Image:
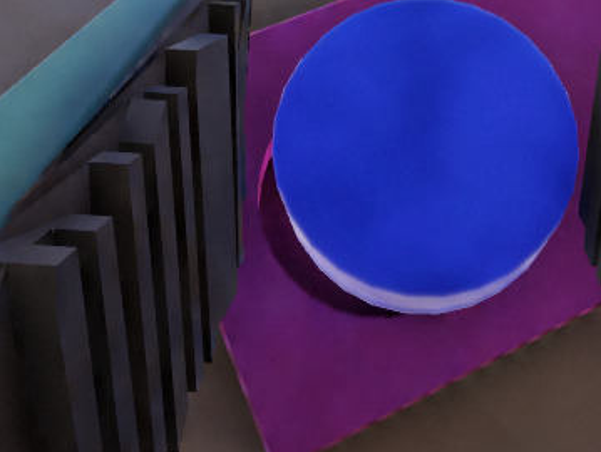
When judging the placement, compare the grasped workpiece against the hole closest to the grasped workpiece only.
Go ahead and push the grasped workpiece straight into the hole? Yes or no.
No. Swing the grasped workpiece's top 7° right, pivoting on its leading end. Move the grasped workpiece 0.0016 m left and 0.0027 m up in the image. Then guide it straight in.
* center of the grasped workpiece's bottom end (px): (422, 168)
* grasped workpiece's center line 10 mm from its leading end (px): (424, 143)
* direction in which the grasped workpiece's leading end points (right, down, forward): [0.00, 0.39, 0.92]

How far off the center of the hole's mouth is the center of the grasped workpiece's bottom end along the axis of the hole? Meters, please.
Can't tell exactly when looking along the axis: probably 0.0160 to 0.0290 m. A look from the side would settle it.
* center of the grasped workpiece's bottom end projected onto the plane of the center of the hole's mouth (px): (391, 211)
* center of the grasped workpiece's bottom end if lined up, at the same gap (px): (406, 142)
